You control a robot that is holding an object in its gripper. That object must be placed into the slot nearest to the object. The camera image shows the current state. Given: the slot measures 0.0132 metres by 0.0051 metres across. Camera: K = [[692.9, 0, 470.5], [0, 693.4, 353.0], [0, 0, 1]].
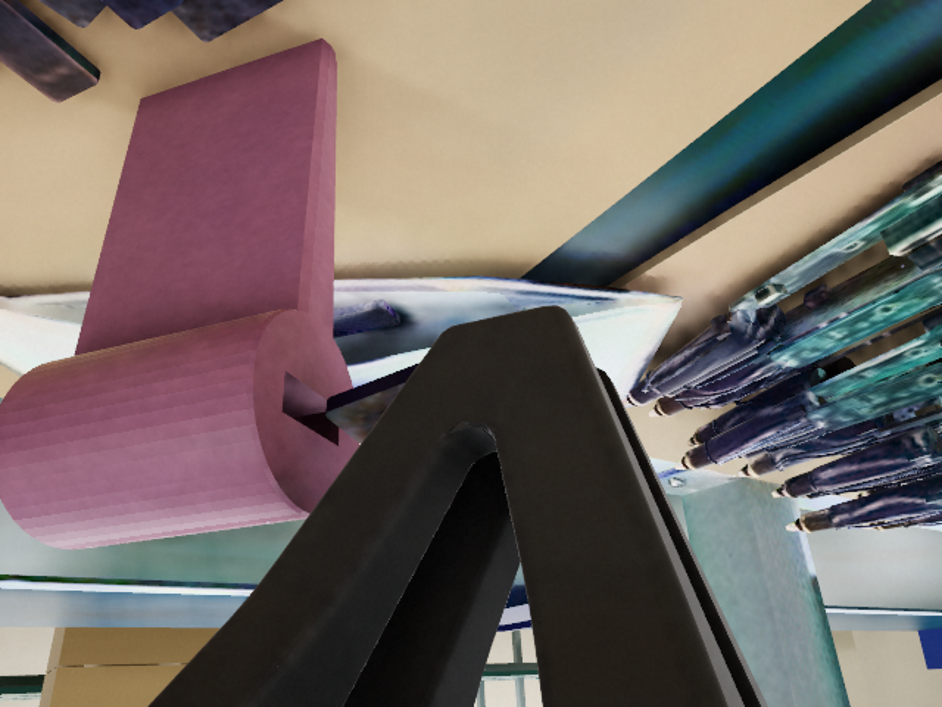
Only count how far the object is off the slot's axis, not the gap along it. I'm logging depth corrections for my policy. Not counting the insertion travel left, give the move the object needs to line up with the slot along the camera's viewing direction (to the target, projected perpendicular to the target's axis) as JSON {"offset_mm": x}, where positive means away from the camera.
{"offset_mm": -2.4}

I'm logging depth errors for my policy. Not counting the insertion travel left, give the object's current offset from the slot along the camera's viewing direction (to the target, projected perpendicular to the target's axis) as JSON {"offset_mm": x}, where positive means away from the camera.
{"offset_mm": 2.4}

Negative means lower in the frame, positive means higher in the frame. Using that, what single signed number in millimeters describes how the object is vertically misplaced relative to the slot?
-2.8 mm

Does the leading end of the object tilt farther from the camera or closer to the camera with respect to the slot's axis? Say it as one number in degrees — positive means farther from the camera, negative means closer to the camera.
6

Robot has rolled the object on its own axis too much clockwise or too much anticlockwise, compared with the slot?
clockwise

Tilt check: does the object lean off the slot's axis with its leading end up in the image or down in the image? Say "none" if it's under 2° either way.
down

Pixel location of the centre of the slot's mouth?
(313, 410)

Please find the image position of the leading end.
(348, 427)

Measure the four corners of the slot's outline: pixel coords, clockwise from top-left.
(285, 370), (339, 409), (338, 446), (281, 411)

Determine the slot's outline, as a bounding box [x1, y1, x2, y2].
[281, 370, 339, 446]

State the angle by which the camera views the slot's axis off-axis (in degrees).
61°

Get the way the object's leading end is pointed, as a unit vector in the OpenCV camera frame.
[-0.88, 0.33, 0.34]

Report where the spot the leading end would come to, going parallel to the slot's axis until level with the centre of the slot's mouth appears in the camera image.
(326, 431)
